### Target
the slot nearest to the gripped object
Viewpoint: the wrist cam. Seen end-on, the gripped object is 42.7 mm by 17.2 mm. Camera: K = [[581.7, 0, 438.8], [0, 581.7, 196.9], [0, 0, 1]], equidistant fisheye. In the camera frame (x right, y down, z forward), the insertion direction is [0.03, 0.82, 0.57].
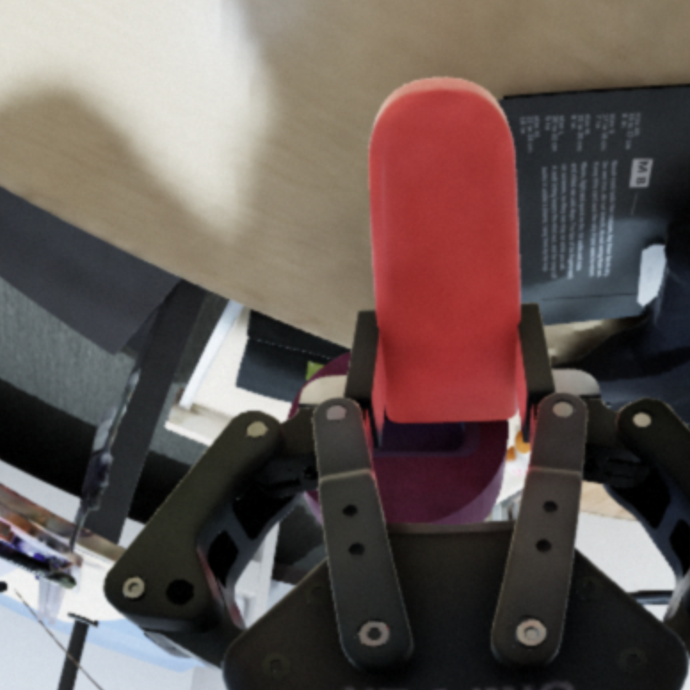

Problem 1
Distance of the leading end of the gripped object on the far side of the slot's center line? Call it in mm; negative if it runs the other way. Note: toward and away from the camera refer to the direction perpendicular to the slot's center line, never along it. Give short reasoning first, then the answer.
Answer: Leading end at (451, 403), slot at (395, 424)
Gap along the axis ≈ 13.2 mm
Pushed straight in, it lands at (452, 424)
Its miss has a component of 4.3 px to the near side
Scale that way ≈ 2.38 px/mm
Offset = 4.3 / 2.38 = 1.8 mm
Final answer: -1.8
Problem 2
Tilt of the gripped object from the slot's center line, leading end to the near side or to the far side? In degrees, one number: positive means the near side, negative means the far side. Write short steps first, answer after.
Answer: If it were straight, the gripped object would be seen about 35° from end-on
It's seen about 41° from end-on
Its rear end leans 41 - 35 = 6° to the far side, so its leading end points to the near side
Final answer: 6
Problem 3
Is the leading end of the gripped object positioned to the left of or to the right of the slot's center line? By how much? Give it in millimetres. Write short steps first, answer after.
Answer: Leading end at (451, 403), slot at (395, 424)
Gap along the axis ≈ 13.2 mm
Pushed straight in, it lands at (452, 424)
Its miss has a component of 56.8 px right
Scale that way ≈ 2.9 px/mm
Offset = 56.8 / 2.9 = 19.6 mm
Final answer: 19.6 mm right
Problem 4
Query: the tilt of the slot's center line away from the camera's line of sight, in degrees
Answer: 33
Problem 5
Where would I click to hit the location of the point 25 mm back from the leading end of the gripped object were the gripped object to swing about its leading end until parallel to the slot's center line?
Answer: (450, 355)
